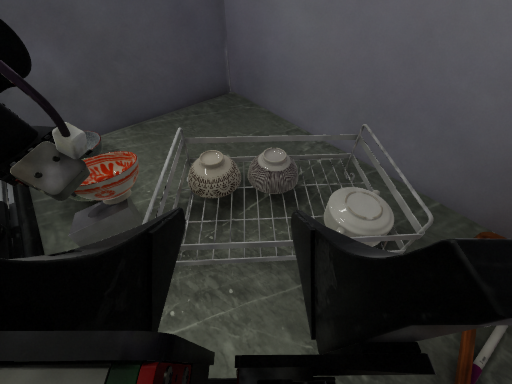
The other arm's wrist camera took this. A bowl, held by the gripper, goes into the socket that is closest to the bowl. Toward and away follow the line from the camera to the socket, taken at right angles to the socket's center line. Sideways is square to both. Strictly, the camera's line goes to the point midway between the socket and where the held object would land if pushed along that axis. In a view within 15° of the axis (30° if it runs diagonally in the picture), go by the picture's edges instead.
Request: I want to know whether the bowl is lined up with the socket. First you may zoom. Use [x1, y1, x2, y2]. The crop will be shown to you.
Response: [60, 160, 160, 260]
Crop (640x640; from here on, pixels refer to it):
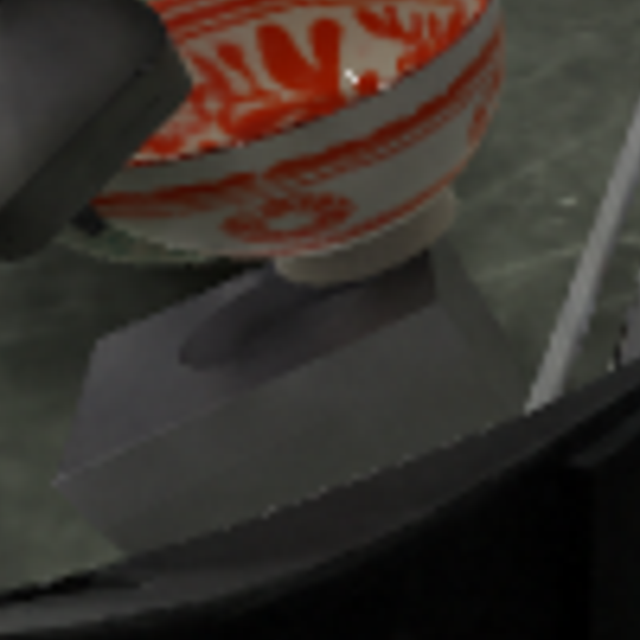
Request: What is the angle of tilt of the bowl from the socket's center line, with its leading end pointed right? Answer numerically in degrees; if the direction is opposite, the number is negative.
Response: -3.5
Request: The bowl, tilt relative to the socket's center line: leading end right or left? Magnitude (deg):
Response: Left, 3.5°
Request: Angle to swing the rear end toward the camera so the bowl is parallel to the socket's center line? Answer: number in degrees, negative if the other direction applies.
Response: -9.6
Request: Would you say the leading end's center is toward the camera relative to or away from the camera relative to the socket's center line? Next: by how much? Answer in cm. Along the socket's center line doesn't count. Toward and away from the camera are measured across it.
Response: Hard to tell from this view: somewhere between 0.20 cm toward and 2.00 cm away. A closer look or another angle would help.
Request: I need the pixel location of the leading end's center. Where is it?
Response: (370, 234)
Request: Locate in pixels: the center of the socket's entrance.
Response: (282, 306)
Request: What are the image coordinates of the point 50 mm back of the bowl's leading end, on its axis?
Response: (284, 86)
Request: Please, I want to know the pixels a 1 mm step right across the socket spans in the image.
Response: 4.2
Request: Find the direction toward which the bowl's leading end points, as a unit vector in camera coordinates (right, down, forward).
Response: [0.08, 0.80, 0.59]
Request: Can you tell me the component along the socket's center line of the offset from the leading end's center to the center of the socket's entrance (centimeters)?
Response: 0.68 cm
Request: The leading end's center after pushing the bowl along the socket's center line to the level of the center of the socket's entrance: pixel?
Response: (383, 253)
